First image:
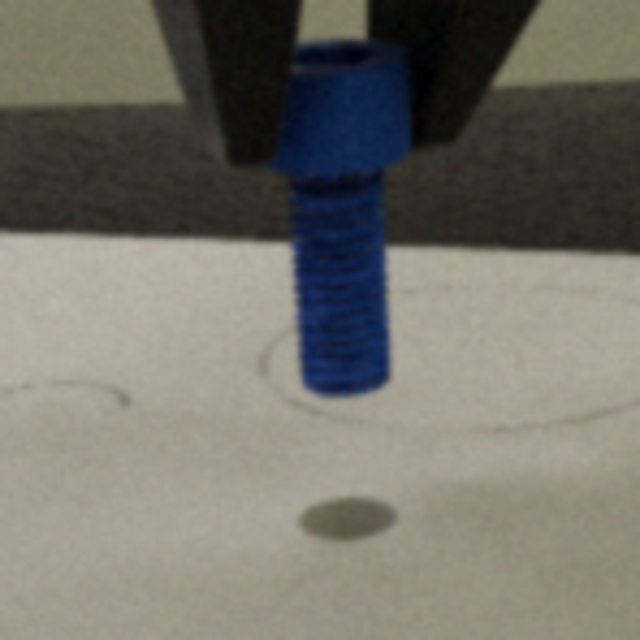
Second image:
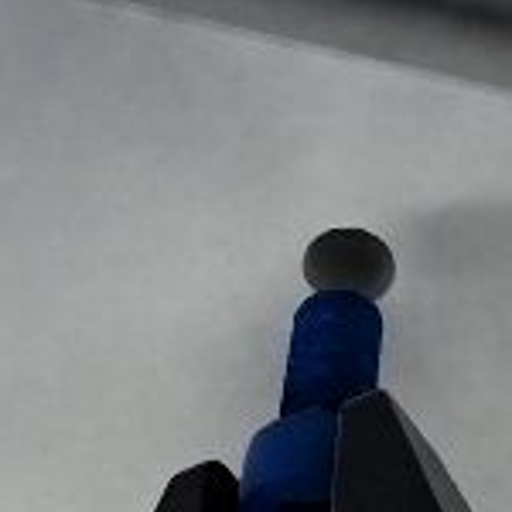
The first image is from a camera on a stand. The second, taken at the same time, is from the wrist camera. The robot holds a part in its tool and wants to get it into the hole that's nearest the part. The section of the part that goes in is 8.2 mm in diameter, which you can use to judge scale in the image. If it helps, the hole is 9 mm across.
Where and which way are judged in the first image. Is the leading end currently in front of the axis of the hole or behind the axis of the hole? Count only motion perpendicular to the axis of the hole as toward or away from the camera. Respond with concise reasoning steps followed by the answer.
The first image: leading end at (345, 378), hole at (348, 517)
The second image: leading end at (338, 320), hole at (348, 267)
Let g be the gap along the axis, d the offset away from the first image's camera, and s the offset to the right in the first image
s ≈ 0.7 mm
In the first image it looks 12.6 mm out along the axis: 0.9 g + 0.43 d = 12.6
In the second image it looks 4.9 mm out along the axis: 0.55 g - 0.8 d - 0.25 s = 4.9
Solving: g = 12.8 mm, d = 2.5 mm
Answer: Behind

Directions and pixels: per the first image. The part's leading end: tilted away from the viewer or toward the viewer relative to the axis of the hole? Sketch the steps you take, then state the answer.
If it were straight, the part would be seen about 70° from end-on
It's seen about 66° from end-on
Its rear end leans 70 - 66 = 4° toward the viewer, so its leading end points away from the viewer
Answer: Away
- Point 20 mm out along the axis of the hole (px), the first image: (333, 309)
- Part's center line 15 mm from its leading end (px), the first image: (337, 216)
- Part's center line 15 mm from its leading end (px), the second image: (325, 426)
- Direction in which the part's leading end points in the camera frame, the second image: [0.12, -0.65, 0.75]
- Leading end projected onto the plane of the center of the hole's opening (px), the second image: (351, 246)
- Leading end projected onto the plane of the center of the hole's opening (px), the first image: (354, 506)
